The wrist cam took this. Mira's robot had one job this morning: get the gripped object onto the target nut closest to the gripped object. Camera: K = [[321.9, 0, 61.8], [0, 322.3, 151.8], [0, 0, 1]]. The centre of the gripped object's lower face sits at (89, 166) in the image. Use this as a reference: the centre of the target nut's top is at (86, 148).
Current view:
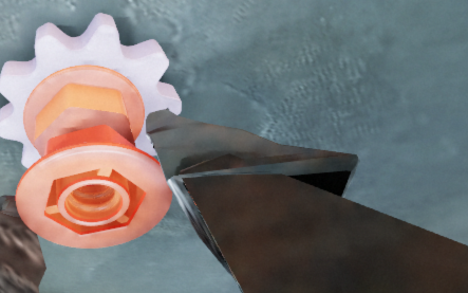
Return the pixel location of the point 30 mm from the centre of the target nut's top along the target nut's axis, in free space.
(97, 252)
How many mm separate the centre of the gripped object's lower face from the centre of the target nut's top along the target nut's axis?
4.4 mm
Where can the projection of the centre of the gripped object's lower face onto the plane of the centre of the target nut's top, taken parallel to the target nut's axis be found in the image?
(88, 155)
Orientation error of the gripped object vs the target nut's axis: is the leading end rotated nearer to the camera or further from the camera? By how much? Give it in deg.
0.5° further
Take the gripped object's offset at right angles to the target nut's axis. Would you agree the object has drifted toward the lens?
No
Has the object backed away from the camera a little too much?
Yes
